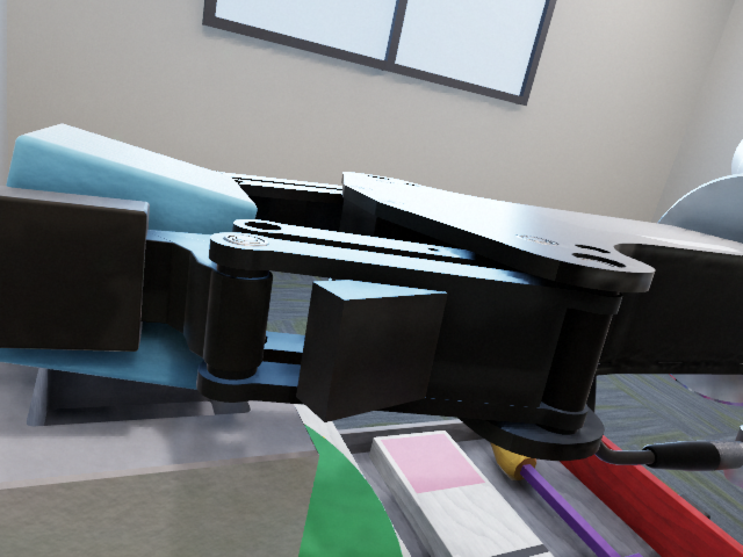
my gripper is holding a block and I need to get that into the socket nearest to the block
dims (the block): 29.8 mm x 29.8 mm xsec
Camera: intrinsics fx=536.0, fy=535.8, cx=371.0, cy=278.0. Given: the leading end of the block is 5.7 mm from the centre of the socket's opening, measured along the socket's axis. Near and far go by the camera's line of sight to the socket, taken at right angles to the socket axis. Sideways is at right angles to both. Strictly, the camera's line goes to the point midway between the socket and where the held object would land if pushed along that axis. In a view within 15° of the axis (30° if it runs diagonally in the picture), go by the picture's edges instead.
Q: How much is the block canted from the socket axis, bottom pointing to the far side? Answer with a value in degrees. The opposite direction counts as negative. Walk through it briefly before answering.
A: If it were straight, the block would be seen about 63° from end-on
It's seen about 66° from end-on
Its back end leans 66 - 63 = 3° to the far side, so its bottom points to the near side
Final answer: -3

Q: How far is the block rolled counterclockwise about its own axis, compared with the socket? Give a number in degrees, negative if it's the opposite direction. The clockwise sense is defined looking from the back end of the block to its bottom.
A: -4

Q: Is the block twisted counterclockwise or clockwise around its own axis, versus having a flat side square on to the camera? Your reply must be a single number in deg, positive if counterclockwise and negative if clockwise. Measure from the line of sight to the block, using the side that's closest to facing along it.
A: 1

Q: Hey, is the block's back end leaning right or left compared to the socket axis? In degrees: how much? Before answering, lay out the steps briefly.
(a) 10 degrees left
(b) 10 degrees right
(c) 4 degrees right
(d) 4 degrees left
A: Bottom at (104, 335)
20 mm back along its center line: (134, 220)
If it were straight, that would be at (110, 218)
The difference has a component of 23.9 px right
At about 7.13 px/mm, that's 23.9 / 7.13 = 3.4 mm
Its back end leans asin(3.4 / 20) = 10° that way, so its bottom points left
Final answer: b

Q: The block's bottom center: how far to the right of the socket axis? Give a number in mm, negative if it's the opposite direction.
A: -6.4

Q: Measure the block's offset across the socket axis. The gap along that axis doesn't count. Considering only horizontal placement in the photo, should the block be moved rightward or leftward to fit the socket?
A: It should be moved rightward.
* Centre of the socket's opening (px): (143, 366)
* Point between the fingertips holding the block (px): (51, 234)
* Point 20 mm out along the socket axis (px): (152, 257)
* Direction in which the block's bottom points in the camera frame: [-0.33, 0.92, 0.19]
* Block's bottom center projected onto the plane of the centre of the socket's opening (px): (102, 366)
